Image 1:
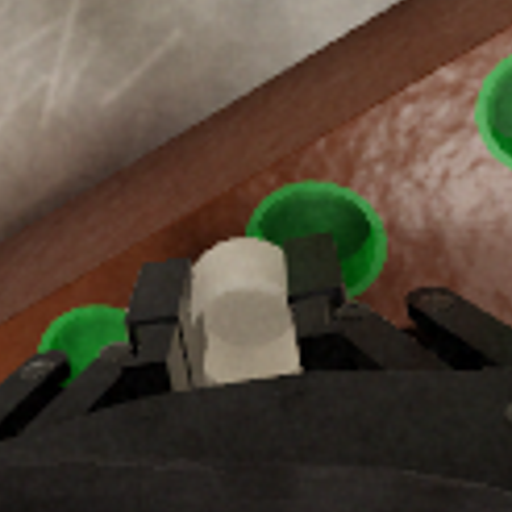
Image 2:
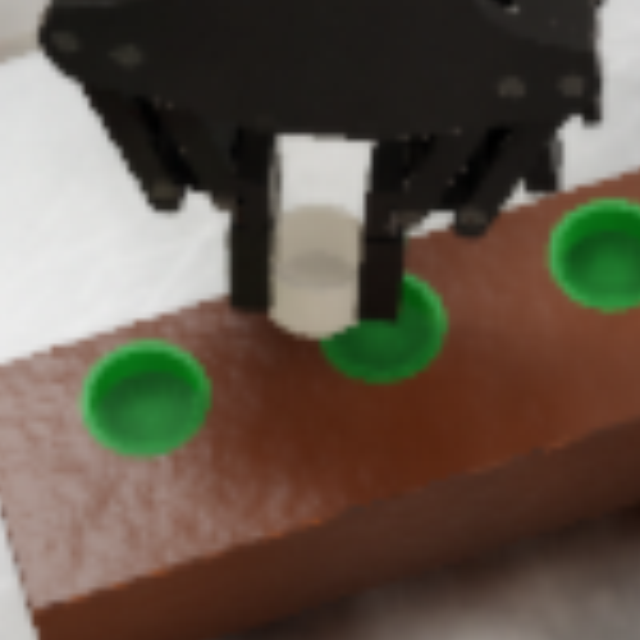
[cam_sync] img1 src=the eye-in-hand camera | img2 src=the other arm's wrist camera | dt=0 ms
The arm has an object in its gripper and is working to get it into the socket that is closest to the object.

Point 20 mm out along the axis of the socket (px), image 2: (377, 269)
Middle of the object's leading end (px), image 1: (247, 293)
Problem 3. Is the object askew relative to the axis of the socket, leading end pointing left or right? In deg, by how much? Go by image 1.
Left, 2°
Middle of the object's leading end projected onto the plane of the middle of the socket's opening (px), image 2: (319, 323)
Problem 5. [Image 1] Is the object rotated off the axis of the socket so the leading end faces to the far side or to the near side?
Far side
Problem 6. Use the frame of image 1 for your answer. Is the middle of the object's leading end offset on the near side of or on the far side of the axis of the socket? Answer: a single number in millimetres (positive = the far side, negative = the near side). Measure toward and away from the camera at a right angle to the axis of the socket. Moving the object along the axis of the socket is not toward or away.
2
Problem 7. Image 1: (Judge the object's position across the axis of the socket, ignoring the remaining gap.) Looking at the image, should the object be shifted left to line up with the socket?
No
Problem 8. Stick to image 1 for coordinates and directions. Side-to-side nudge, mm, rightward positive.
11 mm
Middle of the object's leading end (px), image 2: (316, 294)
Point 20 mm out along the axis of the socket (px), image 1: (319, 321)
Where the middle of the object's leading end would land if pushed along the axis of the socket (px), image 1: (248, 255)
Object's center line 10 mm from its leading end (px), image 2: (317, 260)
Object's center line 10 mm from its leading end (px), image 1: (247, 326)
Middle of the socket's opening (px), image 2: (381, 325)
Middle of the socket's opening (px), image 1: (315, 244)
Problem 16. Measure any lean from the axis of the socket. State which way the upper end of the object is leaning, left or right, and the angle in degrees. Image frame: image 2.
Right, 4 degrees
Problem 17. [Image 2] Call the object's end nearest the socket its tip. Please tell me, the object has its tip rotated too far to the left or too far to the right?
Too far to the left.
